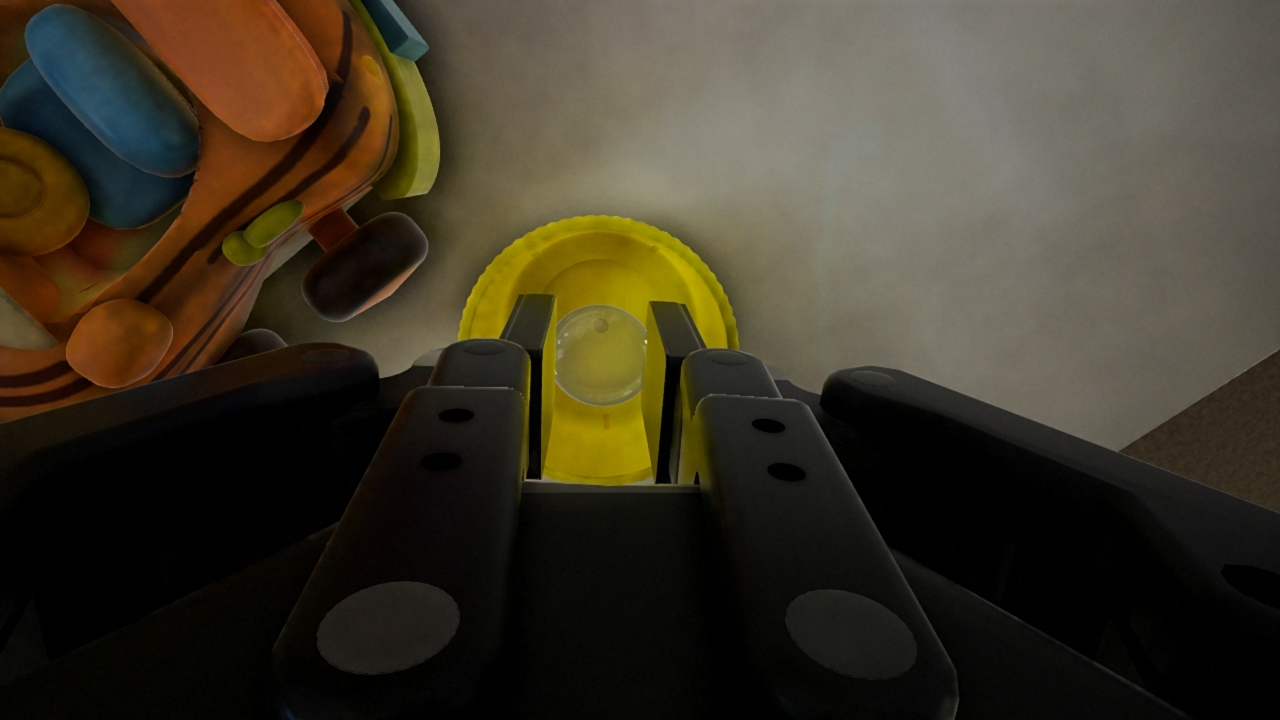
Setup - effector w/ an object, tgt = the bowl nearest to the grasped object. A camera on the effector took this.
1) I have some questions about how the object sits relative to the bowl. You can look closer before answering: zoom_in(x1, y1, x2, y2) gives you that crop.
zoom_in(280, 140, 820, 680)
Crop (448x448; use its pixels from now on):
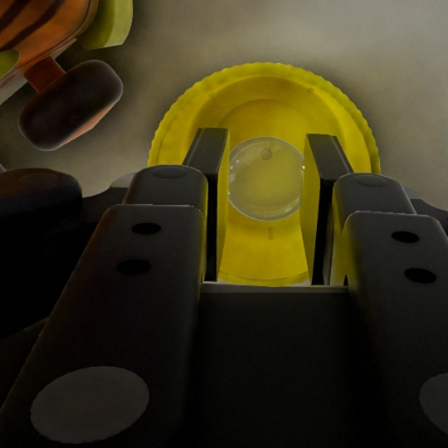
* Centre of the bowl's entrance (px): (265, 182)
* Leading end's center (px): (266, 175)
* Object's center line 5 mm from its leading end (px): (266, 184)
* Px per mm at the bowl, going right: 4.0
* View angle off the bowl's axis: 15 degrees
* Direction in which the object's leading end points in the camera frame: [-0.05, -0.42, 0.91]
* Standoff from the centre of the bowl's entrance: 4.4 mm
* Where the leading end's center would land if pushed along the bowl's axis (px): (266, 171)
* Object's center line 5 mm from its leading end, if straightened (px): (266, 180)

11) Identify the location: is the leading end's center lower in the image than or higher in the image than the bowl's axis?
Higher

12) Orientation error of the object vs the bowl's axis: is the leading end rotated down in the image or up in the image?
Up

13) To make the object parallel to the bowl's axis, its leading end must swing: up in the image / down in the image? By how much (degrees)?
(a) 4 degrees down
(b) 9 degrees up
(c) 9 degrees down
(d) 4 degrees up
c

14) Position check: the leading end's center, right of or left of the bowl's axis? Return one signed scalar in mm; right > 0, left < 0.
0.4

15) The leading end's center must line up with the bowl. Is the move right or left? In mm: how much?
Left, 0.4 mm
